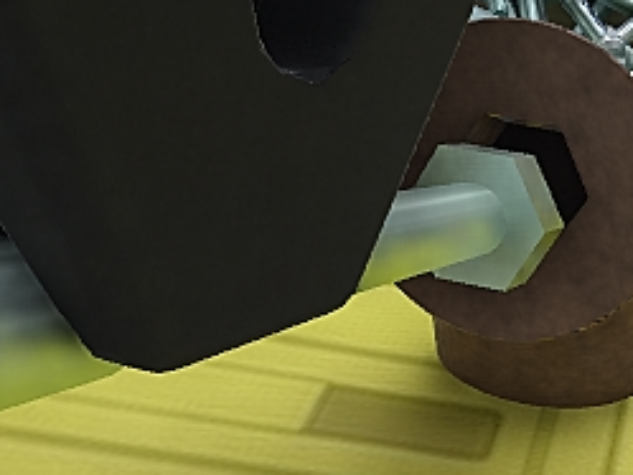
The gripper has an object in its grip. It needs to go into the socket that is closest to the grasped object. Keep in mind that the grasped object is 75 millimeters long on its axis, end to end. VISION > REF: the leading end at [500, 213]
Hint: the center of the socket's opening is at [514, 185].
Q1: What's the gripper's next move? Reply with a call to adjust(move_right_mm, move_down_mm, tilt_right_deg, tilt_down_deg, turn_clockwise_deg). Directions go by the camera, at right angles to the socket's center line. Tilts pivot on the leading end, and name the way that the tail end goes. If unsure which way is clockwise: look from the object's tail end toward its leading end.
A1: adjust(0.3, -2.8, 15, -5, 0)

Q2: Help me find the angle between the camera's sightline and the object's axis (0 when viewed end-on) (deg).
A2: 30

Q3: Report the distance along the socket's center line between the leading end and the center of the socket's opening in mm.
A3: Hard to tell from nearly end-on: about 2 to 13 mm. A look from the side would help.

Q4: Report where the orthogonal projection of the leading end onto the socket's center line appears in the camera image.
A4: [501, 185]

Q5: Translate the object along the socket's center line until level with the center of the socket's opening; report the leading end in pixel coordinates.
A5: [513, 211]

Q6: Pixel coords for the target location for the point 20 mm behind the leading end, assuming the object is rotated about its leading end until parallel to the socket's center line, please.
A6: [435, 220]

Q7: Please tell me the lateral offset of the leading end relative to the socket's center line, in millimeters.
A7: 2.9
